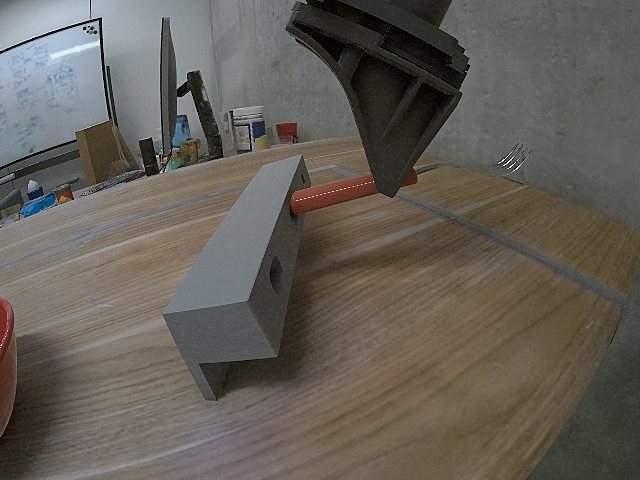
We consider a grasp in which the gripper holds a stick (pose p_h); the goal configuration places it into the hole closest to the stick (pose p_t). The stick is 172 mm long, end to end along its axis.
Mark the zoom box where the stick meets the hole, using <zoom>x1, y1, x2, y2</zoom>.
<zoom>260, 100, 420, 260</zoom>
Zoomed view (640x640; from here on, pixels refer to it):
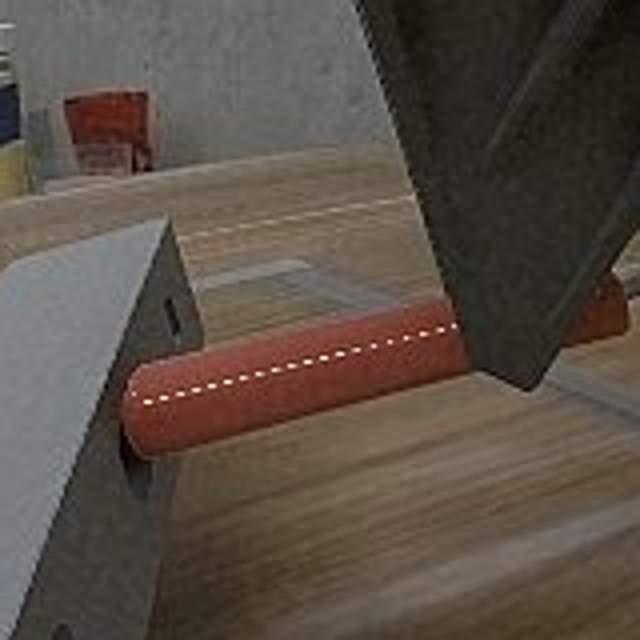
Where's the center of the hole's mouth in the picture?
[135, 454]
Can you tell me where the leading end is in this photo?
[129, 416]
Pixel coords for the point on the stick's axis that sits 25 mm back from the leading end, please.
[269, 382]
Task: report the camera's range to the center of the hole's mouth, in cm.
21.7 cm
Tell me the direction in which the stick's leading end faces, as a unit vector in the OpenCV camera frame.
[-0.96, 0.21, 0.17]
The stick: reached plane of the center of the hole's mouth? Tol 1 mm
yes
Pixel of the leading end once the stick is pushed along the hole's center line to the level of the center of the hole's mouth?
[127, 417]
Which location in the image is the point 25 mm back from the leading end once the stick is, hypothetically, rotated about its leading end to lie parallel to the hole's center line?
[269, 381]
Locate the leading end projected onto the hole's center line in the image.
[138, 453]
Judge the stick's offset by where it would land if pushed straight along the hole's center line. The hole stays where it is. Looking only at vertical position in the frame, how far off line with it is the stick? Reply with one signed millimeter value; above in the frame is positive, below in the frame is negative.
+6.6 mm
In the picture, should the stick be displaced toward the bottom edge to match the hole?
Yes
